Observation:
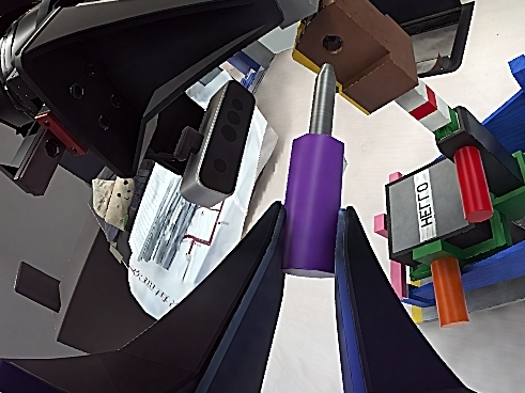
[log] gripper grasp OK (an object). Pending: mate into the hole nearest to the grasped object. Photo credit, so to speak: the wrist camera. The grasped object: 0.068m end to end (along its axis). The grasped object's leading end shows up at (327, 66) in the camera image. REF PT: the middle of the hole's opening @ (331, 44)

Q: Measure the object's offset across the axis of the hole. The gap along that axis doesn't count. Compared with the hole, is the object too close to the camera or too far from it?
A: Too close
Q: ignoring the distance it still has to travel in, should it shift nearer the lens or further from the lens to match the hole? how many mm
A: further from the lens, 4.5 mm
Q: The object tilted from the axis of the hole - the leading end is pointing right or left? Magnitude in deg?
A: right, 1 degree
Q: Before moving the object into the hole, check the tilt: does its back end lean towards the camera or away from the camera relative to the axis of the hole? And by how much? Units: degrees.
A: away, 10 degrees
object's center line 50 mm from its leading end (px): (312, 209)
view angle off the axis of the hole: 38 degrees
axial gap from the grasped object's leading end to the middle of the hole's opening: 18.1 mm
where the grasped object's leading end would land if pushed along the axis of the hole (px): (330, 34)
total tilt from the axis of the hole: 11 degrees
